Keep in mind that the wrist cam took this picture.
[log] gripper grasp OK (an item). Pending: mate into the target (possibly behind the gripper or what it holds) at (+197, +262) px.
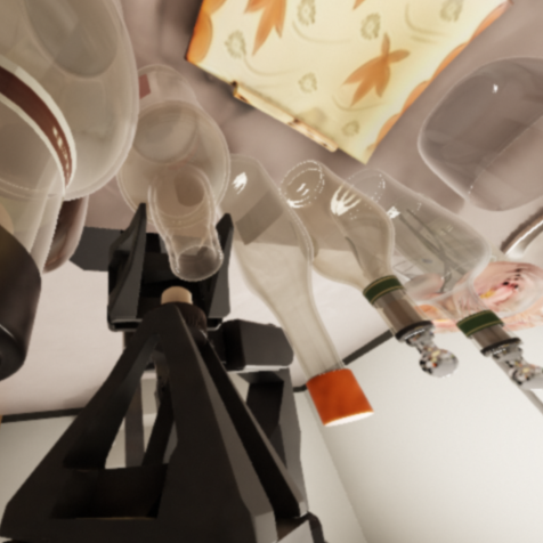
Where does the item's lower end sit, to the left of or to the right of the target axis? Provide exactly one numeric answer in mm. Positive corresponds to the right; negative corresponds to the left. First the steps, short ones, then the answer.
Leading end at (176, 295), target at (197, 262)
Gap along the axis ≈ 19.9 mm
Pushed straight in, it lands at (171, 268)
Its miss has a component of 26.0 px to the left
Scale that way ≈ 1.79 px/mm
Offset = 26.0 / 1.79 = 14.5 mm
=> -14.5

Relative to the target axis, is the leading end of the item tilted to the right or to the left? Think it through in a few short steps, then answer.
Leading end at (176, 295)
10 mm back along its center line: (176, 311)
If it were straight, that would be at (179, 311)
The difference has a component of 2.5 px to the left
At about 2.02 px/mm, that's 2.5 / 2.02 = 1.2 mm
Its back end leans asin(1.2 / 10) = 7° that way, so its leading end points to the right
=> Right

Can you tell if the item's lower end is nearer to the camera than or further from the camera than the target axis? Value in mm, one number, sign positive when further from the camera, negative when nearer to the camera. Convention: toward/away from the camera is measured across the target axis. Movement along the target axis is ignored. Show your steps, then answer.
Leading end at (176, 295), target at (197, 262)
Gap along the axis ≈ 19.9 mm
Pushed straight in, it lands at (171, 268)
Its miss has a component of 0.3 px further from the camera
Scale that way ≈ 1.3 px/mm
Offset = 0.3 / 1.3 = 0.2 mm
=> 0.2
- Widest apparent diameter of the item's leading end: 30 px
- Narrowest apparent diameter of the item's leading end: 19 px
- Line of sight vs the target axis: 44°
